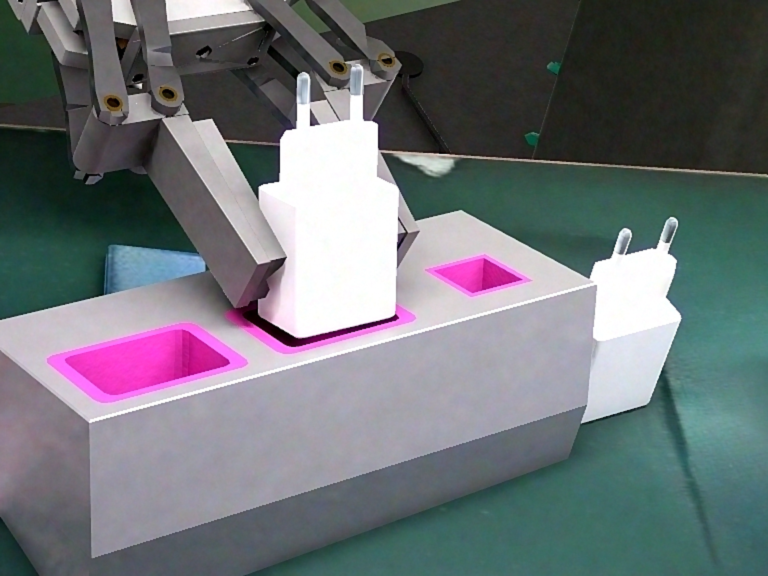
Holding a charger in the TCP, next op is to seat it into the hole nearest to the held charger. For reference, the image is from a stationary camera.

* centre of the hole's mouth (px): (320, 316)
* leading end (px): (326, 316)
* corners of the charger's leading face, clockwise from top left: (254, 315), (353, 292), (398, 317), (297, 340)
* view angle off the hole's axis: 65°
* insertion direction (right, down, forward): [-0.04, 0.91, 0.41]
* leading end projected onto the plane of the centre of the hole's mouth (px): (326, 319)
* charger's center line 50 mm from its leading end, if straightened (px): (331, 166)
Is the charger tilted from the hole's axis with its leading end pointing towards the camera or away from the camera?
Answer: towards
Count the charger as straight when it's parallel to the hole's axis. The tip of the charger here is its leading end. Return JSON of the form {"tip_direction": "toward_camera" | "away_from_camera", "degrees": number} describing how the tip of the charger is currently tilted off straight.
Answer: {"tip_direction": "toward_camera", "degrees": 3}
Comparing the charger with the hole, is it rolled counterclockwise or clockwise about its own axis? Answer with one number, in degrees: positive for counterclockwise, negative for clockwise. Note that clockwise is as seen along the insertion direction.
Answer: -1
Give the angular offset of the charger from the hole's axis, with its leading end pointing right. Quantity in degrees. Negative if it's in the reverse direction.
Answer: 1
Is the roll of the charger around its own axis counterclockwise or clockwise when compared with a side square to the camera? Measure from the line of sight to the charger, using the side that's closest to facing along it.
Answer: counterclockwise
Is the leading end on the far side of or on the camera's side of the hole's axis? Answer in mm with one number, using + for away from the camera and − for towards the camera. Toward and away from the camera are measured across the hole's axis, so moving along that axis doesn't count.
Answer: -2.1
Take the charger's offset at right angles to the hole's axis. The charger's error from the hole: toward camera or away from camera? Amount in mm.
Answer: Toward camera, 2.1 mm.
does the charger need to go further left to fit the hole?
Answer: yes
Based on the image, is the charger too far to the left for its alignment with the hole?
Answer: No
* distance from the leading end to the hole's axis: 2.7 mm
